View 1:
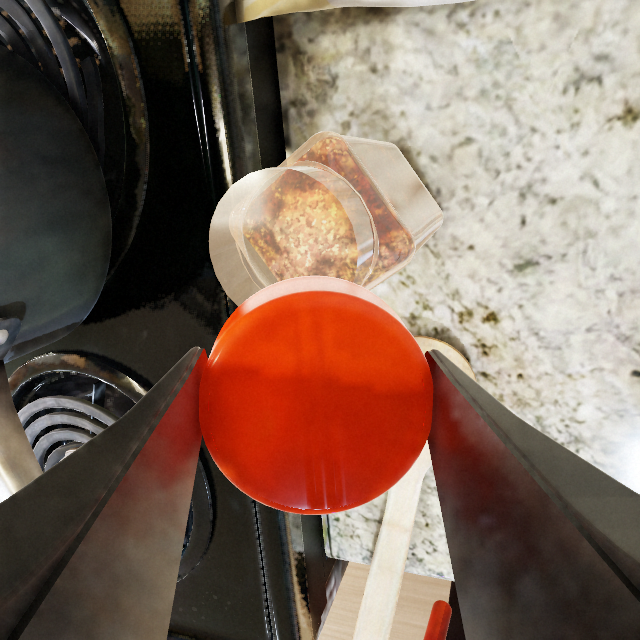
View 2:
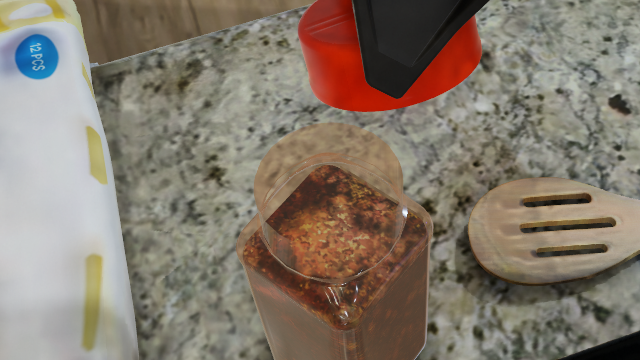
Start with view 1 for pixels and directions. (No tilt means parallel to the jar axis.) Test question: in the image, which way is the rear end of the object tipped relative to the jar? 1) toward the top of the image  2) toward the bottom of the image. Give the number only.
1
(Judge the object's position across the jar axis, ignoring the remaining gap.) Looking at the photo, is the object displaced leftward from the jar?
No
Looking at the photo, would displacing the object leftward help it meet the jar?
Yes
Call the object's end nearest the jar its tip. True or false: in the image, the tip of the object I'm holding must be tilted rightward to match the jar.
True
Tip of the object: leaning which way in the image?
Left
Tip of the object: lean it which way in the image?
Right
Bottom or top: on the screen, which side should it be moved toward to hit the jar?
top
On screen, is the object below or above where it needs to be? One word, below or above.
below
